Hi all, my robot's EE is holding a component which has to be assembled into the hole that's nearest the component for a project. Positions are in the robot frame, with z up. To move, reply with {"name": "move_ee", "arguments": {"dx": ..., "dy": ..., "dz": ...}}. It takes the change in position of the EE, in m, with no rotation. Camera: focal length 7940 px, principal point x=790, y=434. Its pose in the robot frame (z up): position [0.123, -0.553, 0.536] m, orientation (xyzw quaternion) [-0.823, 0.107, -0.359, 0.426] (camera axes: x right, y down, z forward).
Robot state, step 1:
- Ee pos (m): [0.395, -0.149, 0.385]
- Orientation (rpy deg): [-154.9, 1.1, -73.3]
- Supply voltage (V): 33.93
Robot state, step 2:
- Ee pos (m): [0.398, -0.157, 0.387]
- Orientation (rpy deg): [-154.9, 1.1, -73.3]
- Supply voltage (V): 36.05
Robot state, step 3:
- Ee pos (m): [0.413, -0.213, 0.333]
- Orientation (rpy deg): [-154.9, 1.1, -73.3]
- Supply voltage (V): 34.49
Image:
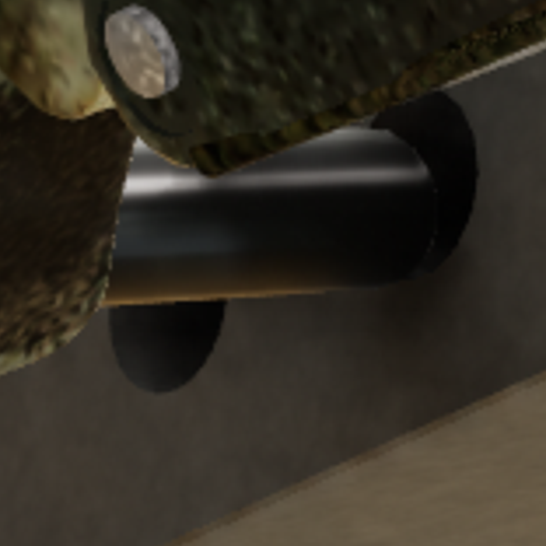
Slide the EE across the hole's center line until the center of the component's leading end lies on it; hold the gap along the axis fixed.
{"name": "move_ee", "arguments": {"dx": 0.000, "dy": 0.000, "dz": 0.002}}
